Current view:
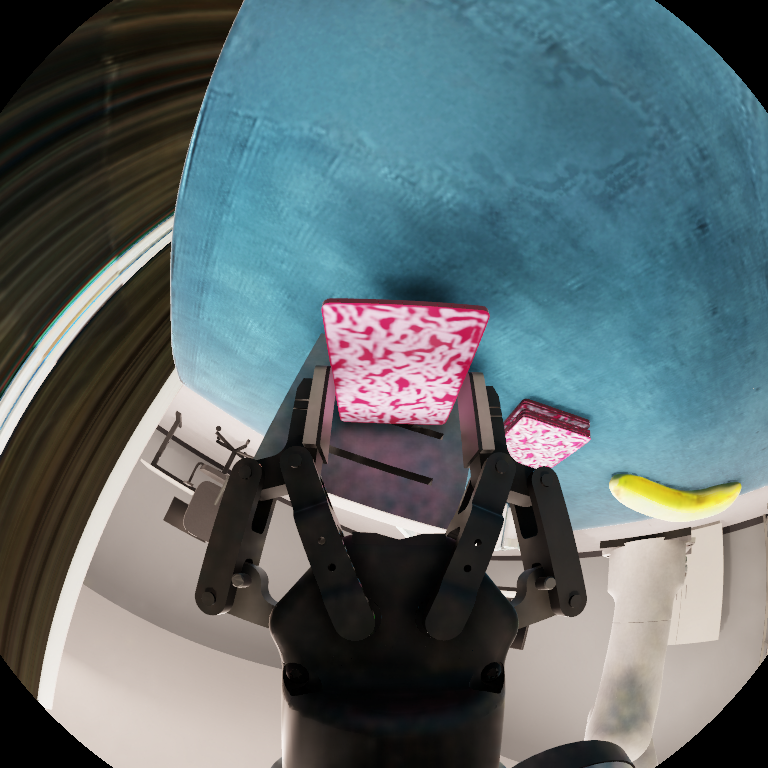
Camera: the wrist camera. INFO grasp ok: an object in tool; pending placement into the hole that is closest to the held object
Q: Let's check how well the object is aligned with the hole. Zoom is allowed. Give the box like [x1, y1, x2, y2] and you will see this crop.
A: [260, 300, 490, 530]
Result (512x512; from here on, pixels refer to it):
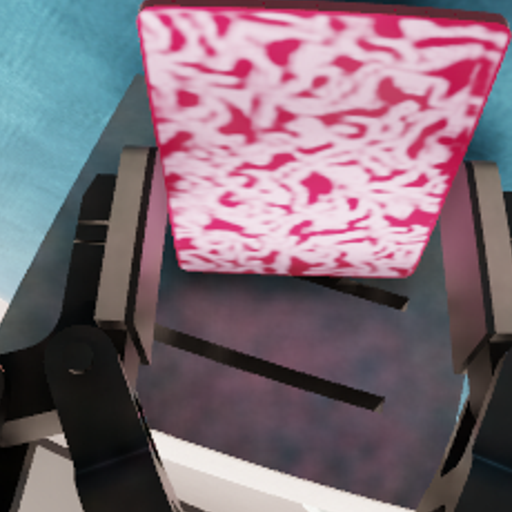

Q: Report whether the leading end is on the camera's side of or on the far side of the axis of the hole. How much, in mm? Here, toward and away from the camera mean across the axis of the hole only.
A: Camera's side, 3 mm

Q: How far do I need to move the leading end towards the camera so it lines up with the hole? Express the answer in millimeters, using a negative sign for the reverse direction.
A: -3

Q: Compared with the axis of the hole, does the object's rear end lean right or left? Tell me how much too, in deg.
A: Left, 4°

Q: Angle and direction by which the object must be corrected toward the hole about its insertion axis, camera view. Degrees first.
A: 16° clockwise

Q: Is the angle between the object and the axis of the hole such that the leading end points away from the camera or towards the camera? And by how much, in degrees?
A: Away, 2°

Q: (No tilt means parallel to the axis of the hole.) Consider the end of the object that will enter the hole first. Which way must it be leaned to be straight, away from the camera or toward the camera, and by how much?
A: Toward the camera, 2°
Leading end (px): (296, 271)
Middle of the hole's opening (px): (296, 270)
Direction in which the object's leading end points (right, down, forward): [-0.03, 0.54, 0.84]
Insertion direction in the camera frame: [-0.11, 0.55, 0.82]
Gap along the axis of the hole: 5 mm
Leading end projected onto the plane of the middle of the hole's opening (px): (294, 279)
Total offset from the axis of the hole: 3 mm
